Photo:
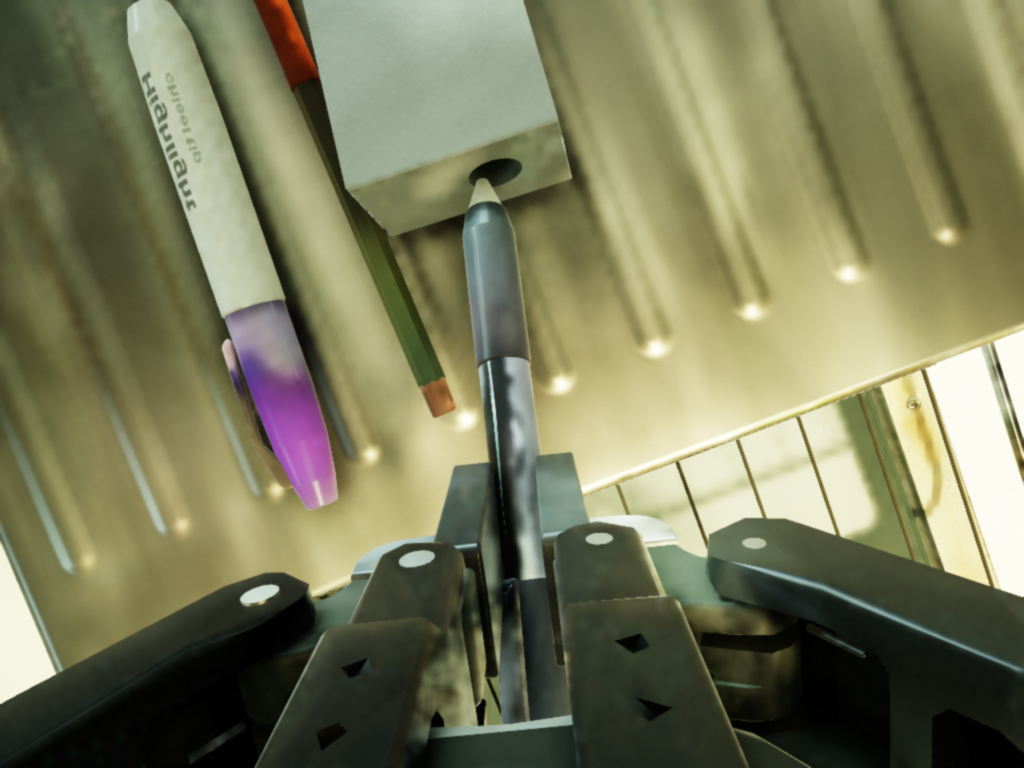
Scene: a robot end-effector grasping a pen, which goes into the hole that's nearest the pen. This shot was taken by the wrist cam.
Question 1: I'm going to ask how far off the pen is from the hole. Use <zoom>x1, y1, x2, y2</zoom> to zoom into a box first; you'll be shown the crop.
<zoom>370, 100, 580, 310</zoom>
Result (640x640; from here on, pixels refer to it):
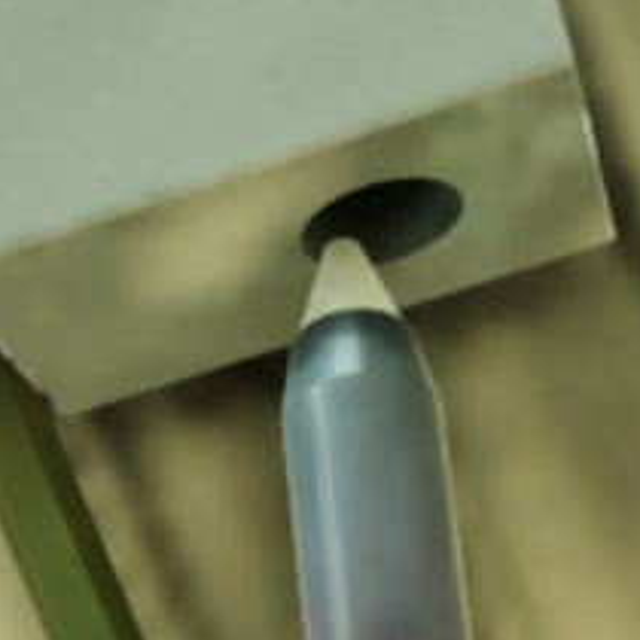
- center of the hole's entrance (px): (381, 223)
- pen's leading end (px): (341, 246)
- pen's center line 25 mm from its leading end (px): (378, 555)
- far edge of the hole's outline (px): (391, 261)
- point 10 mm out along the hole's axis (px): (416, 349)
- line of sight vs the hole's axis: 63°
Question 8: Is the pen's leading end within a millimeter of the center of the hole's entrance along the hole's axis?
yes
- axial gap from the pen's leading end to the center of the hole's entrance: 0.6 mm
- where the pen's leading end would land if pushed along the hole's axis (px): (339, 238)
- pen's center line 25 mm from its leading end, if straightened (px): (428, 566)
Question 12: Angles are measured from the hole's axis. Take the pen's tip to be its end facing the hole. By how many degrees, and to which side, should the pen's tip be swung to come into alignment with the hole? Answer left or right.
7 degrees, left
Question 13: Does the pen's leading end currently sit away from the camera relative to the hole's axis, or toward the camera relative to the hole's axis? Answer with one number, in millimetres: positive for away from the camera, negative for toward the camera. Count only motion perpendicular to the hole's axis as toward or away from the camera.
0.5
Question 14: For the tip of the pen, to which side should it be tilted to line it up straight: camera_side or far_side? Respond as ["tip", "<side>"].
["tip", "camera_side"]
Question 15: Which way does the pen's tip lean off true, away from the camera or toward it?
Away
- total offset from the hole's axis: 3.2 mm
